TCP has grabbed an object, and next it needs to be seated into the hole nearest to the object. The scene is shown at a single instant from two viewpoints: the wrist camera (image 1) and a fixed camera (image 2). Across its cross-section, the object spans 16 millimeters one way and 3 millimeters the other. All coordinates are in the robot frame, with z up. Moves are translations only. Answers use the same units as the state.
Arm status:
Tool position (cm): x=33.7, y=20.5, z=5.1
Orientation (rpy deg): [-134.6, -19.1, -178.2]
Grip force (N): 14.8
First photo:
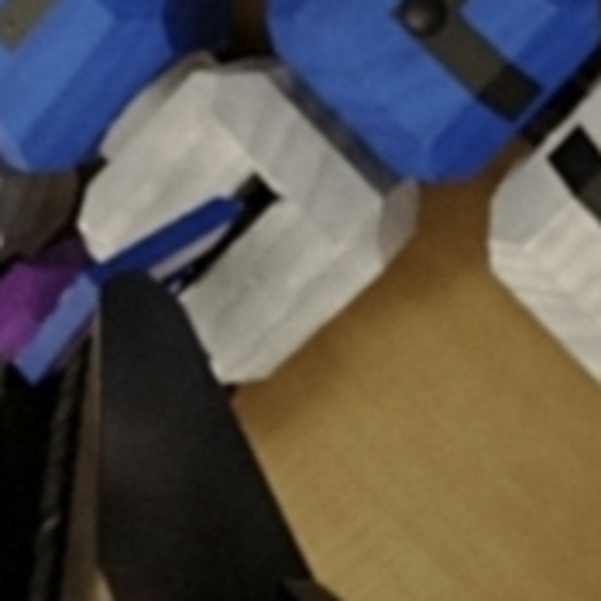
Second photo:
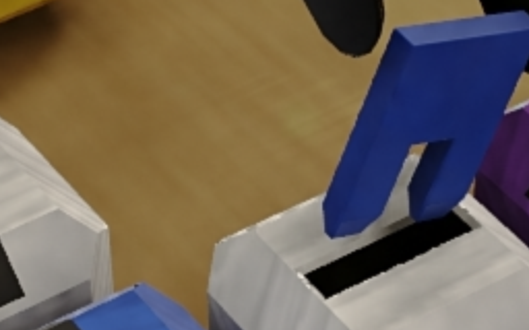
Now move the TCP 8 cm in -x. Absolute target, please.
x=25.7, y=20.5, z=5.1
